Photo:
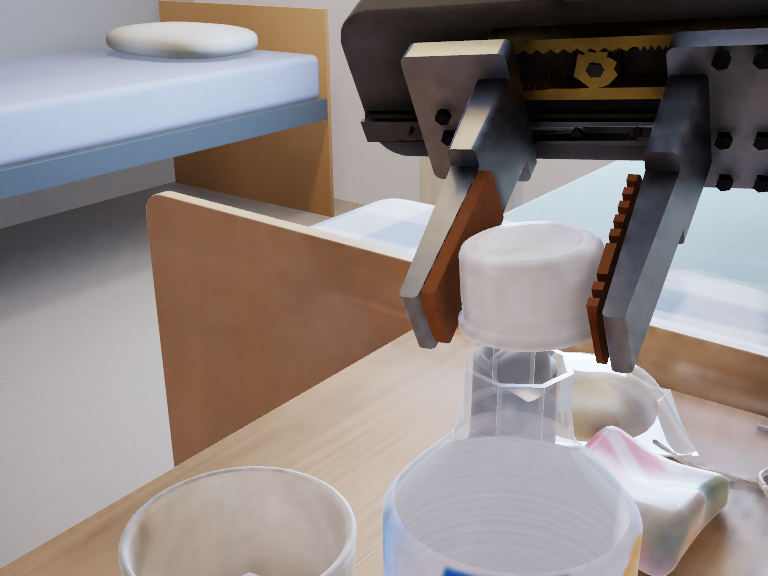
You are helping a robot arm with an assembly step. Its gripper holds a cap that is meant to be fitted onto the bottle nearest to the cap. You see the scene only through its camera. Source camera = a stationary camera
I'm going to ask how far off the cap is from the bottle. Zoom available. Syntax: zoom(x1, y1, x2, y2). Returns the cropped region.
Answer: zoom(320, 170, 680, 530)
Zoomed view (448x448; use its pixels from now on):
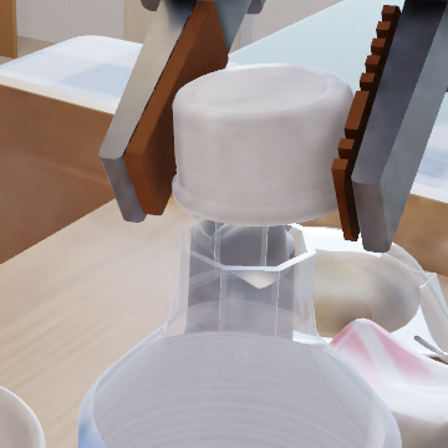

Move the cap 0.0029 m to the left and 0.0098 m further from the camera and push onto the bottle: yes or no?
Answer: No. Tilt the cap's back end 6° to the right, pivoting on its lower end. Then make that move, and guide it straight on.

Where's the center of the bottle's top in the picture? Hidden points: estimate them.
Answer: [246, 239]

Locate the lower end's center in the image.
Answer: [266, 187]

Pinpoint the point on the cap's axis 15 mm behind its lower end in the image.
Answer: [261, 100]

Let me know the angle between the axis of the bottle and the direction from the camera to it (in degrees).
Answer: 64°

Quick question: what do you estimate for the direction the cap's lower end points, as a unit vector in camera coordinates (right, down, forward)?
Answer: [0.12, 0.93, 0.36]

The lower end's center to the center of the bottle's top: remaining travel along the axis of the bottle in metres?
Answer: 0.0143 m

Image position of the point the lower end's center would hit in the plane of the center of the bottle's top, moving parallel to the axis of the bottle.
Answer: [262, 266]

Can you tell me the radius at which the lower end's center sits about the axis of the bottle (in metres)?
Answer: 0.0103 m
